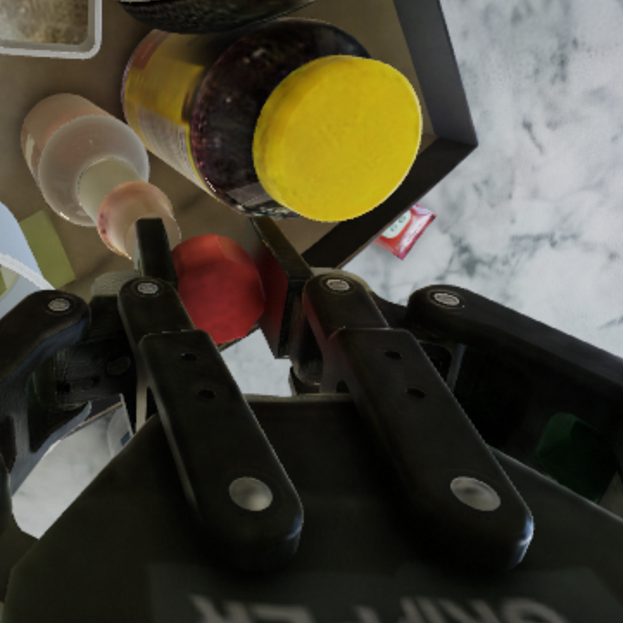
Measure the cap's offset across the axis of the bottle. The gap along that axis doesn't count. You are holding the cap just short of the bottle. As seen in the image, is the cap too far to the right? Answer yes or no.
Yes
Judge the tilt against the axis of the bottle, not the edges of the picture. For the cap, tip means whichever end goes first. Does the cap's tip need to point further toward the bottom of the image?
Yes
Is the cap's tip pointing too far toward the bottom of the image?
No
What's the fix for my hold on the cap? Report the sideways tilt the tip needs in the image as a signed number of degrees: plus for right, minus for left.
-10°
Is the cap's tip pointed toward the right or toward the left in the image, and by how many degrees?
Toward the right, 10°
